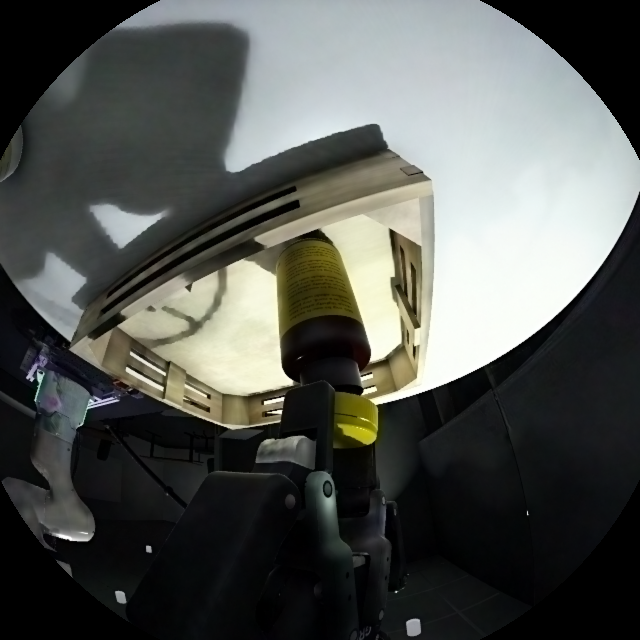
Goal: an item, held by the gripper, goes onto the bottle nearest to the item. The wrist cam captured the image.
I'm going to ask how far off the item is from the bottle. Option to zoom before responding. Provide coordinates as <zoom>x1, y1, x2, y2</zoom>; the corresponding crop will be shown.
<zoom>240, 370, 380, 510</zoom>
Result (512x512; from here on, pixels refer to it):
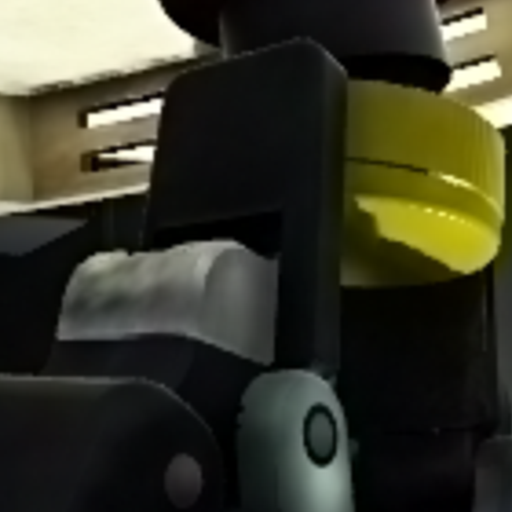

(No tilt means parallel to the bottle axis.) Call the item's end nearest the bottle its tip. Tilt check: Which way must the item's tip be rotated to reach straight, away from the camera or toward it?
The tip must be rotated 9° toward the camera.

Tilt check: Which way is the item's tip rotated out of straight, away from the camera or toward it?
The tip is rotated 9° away from the camera.

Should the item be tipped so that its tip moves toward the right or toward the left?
Its tip should move toward the left.

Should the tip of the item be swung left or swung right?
It should be swung left.

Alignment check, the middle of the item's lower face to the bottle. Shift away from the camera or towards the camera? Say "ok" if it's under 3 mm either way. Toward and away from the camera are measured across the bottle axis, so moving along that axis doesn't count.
Away

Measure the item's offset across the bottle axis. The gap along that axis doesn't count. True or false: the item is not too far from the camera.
True

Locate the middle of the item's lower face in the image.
(353, 147)

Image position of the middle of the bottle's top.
(342, 98)

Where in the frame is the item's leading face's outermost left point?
(207, 138)

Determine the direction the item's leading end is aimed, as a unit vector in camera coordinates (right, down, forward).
[0.12, -0.71, 0.69]

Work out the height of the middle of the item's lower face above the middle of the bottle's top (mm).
9

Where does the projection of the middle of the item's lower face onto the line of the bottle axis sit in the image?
(353, 157)

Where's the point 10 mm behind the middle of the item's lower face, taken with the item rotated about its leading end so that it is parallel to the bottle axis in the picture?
(366, 218)

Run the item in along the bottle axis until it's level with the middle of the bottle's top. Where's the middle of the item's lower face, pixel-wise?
(341, 86)

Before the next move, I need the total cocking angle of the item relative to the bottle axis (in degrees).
17
